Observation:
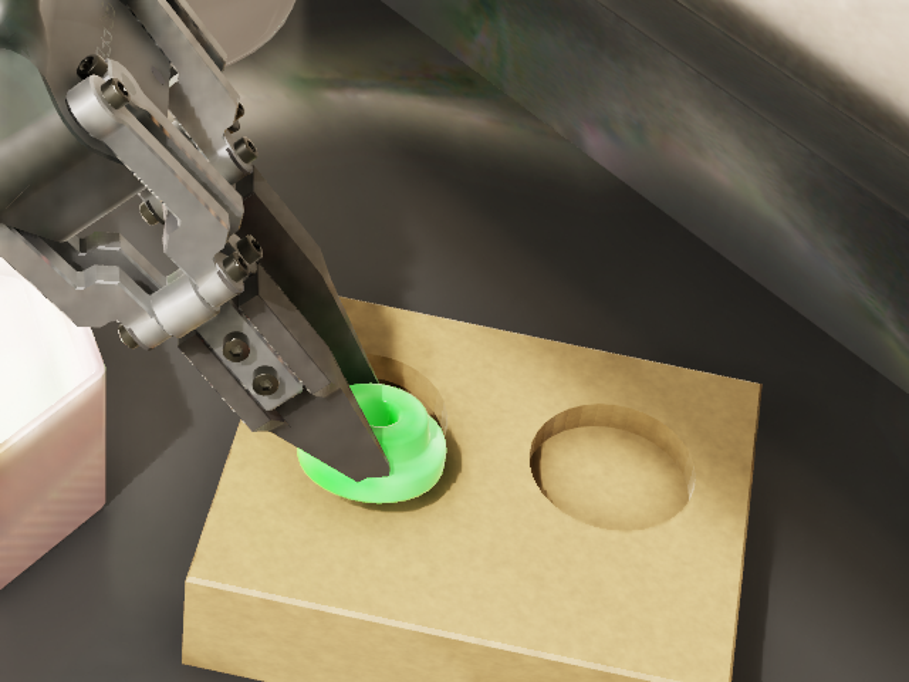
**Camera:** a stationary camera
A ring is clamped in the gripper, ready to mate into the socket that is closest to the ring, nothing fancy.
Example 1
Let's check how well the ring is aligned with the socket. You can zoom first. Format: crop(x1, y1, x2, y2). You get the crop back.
crop(210, 260, 630, 680)
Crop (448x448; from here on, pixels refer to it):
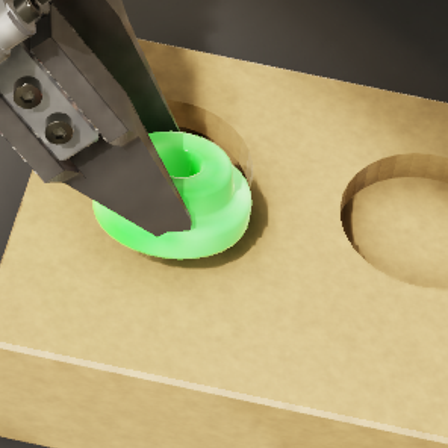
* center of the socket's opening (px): (164, 163)
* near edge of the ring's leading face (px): (164, 259)
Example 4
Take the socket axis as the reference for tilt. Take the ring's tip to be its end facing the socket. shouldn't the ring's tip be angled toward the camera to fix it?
no
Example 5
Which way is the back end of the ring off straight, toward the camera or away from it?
Away from the camera, by 12°.
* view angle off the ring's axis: 54°
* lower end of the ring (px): (170, 212)
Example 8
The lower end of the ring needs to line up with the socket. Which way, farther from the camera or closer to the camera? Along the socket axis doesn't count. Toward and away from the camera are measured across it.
farther
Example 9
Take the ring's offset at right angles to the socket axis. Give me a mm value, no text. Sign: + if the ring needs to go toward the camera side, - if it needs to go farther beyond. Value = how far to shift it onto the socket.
-18.5
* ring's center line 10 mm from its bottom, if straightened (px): (174, 180)
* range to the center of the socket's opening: 49.8 cm
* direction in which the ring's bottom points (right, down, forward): [-0.14, 0.83, 0.54]
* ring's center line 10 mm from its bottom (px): (176, 173)
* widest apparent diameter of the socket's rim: 179 px
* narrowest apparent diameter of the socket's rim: 130 px
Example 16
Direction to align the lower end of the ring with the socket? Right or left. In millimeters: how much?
2.5 mm left
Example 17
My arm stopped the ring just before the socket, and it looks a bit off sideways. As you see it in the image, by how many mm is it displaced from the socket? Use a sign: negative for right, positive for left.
-2.5 mm
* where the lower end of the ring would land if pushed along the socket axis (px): (168, 229)
